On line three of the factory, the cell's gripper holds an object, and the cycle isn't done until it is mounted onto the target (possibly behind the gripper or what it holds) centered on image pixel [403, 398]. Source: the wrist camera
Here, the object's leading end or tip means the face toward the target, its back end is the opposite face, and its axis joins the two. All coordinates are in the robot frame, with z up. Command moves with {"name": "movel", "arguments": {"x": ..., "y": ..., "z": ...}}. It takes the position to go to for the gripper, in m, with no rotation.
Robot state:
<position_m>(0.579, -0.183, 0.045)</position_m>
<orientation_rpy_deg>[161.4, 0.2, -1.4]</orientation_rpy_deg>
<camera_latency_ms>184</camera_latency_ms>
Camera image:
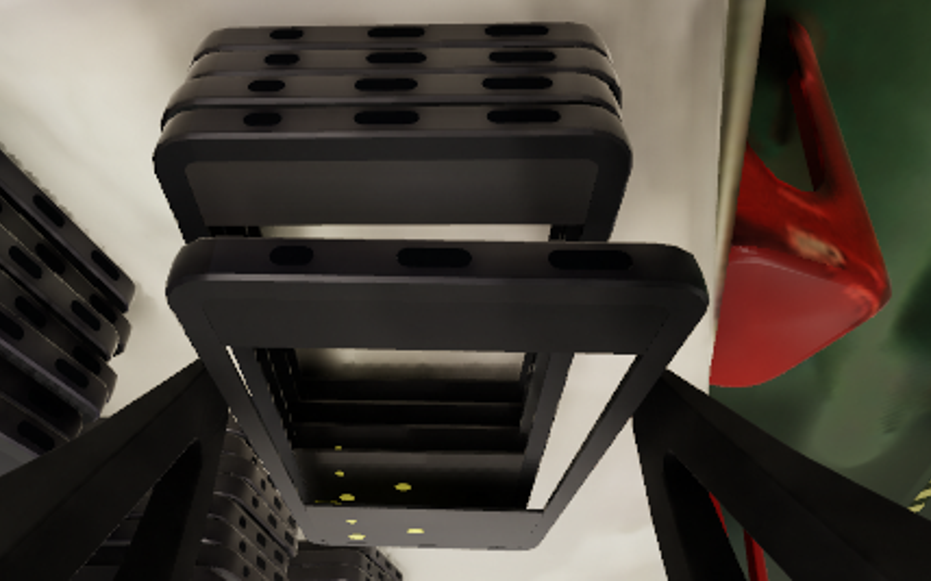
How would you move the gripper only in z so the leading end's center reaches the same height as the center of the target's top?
{"name": "movel", "arguments": {"x": 0.579, "y": -0.183, "z": 0.036}}
